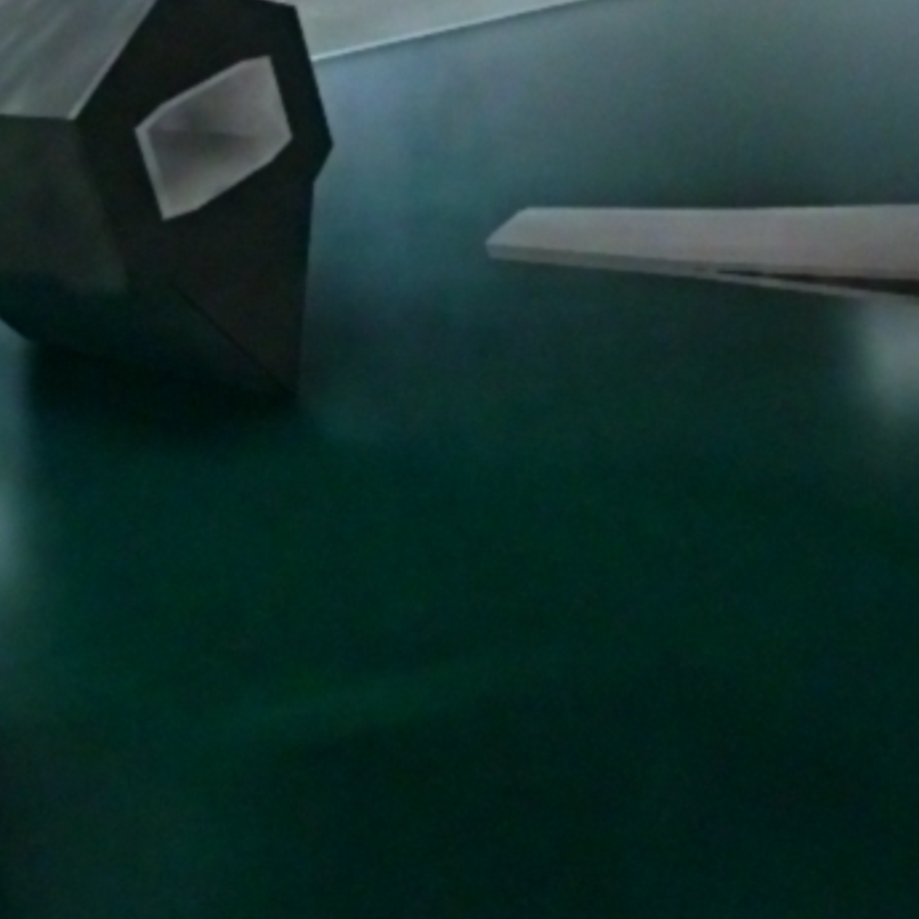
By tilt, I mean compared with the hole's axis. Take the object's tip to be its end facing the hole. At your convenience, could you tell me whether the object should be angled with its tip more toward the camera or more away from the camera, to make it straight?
Toward

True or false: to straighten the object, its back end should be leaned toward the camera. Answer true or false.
false

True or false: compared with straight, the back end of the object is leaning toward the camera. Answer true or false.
true

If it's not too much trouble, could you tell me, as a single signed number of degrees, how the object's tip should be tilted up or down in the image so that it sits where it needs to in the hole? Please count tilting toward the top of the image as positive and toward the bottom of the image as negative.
+3°

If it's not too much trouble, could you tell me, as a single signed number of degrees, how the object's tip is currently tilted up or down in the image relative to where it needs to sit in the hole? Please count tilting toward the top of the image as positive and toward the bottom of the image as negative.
-3°

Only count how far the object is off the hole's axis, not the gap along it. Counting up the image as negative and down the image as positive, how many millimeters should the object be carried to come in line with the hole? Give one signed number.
-5.6 mm

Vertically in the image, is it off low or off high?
Low

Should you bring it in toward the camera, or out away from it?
Out away from it
